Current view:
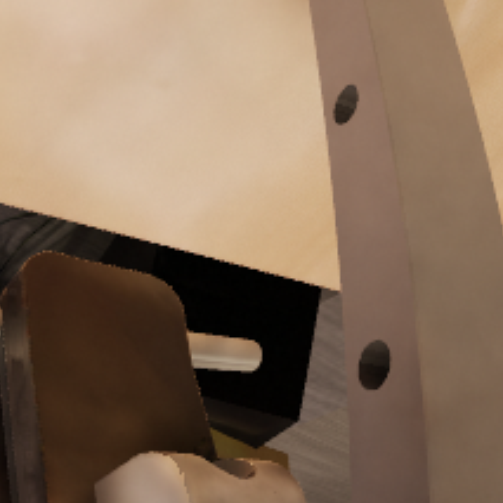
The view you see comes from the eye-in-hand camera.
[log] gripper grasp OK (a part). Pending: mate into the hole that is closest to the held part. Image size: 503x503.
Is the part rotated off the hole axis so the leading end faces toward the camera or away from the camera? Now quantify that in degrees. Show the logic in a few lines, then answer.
If it were straight, the part would be seen about 63° from end-on
It's seen about 45° from end-on
Its back end leans 63 - 45 = 18° toward the camera, so its leading end points away from the camera
Final answer: away, 18°
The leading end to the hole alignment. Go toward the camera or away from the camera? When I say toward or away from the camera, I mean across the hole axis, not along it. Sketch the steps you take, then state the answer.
Leading end at [252, 356], hole at [373, 365]
Gap along the axis ≈ 22.3 mm
Pushed straight in, it lands at [377, 379]
Its miss has a component of 6.5 px toward the camera
Scale that way ≈ 3.81 px/mm
Offset = 6.5 / 3.81 = 1.7 mm
Final answer: away
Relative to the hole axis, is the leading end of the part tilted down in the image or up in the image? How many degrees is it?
up, 4°
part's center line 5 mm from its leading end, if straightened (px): [220, 350]
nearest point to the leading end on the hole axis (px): [250, 340]
